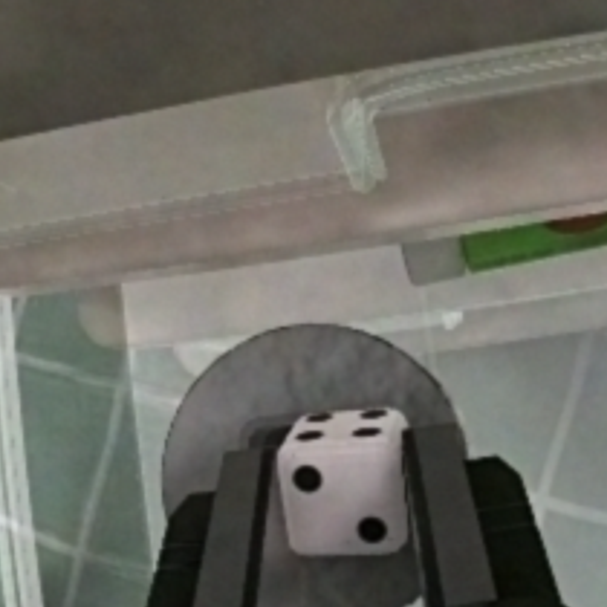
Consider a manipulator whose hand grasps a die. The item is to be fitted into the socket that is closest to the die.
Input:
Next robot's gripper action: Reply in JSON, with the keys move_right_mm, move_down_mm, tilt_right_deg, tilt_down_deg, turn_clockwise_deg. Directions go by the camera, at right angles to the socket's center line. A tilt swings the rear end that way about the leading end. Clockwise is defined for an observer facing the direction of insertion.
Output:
{"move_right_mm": -9.4, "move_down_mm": 3.5, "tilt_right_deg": -1, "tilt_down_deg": -20, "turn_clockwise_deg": -2}

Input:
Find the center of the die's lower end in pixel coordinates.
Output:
[357, 460]

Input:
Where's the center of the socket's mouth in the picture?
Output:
[309, 481]

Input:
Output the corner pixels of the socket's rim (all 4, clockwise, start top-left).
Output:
[246, 427], [363, 415], [375, 536], [257, 545]

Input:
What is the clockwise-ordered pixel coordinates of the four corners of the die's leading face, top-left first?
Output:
[296, 411], [406, 404], [416, 507], [310, 512]

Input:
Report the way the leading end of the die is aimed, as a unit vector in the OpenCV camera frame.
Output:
[0.21, -0.21, 0.95]

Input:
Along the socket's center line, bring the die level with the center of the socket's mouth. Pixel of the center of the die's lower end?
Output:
[370, 458]

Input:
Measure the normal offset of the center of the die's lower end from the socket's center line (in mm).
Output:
10.1 mm

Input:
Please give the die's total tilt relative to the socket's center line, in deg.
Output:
20°
